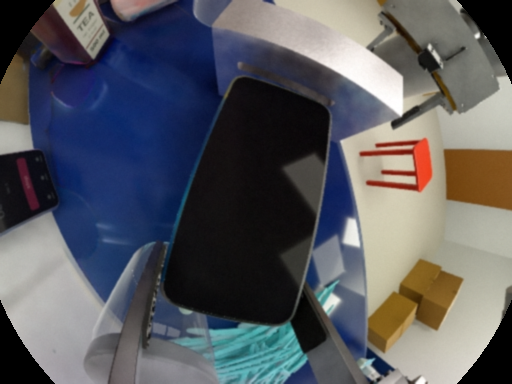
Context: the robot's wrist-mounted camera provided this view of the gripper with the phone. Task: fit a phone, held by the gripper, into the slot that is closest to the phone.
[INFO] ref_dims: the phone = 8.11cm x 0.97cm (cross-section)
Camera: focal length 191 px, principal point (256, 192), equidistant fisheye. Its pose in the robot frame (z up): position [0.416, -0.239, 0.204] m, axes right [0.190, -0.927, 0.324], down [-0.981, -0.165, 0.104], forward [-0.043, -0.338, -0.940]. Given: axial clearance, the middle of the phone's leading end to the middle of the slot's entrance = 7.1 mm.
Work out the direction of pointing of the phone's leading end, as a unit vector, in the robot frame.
[0.96, -0.16, -0.25]
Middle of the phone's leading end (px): (284, 91)
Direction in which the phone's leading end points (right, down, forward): [0.25, -0.94, 0.25]
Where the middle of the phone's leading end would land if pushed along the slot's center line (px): (287, 84)
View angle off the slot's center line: 55.4°
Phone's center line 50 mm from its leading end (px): (271, 143)
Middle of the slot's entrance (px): (287, 82)
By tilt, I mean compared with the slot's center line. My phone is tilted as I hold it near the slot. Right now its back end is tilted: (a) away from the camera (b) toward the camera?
b
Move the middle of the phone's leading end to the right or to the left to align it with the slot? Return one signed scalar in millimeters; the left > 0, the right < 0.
0.6
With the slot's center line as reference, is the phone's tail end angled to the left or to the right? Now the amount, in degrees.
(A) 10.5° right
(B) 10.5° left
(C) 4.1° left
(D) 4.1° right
D
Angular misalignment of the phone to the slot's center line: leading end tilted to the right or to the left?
Left
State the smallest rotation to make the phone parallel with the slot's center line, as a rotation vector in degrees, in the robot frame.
[-2, -14, 0]
